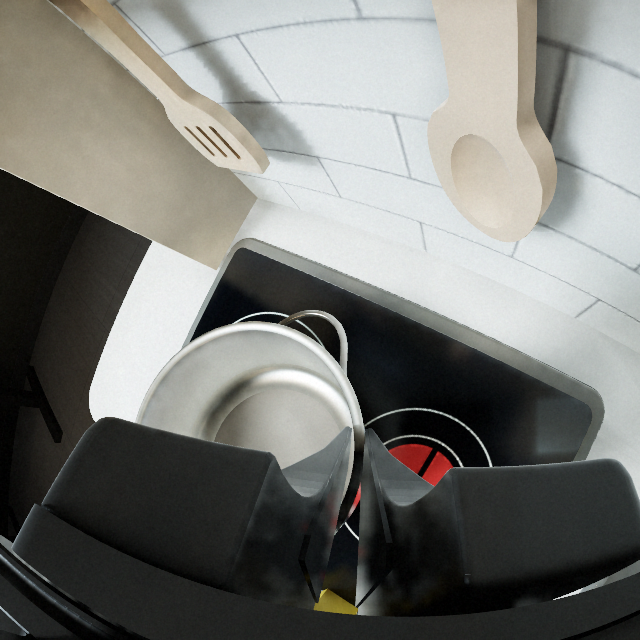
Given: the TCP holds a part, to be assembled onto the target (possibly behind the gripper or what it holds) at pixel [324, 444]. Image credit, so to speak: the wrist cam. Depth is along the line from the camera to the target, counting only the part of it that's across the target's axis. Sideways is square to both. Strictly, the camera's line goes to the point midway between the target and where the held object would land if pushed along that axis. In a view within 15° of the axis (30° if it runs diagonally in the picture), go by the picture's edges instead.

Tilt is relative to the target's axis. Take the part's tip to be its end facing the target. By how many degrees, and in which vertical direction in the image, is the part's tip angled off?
13° down

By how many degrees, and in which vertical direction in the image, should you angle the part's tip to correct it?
13° up

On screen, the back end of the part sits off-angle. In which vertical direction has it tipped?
Up

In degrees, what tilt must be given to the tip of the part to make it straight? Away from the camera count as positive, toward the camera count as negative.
-10°

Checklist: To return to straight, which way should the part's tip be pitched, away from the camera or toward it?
The tip should be pitched 10° toward the camera.

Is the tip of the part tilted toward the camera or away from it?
away

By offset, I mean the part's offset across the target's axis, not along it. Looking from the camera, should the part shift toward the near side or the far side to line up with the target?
Near side

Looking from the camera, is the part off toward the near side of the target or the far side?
Far side
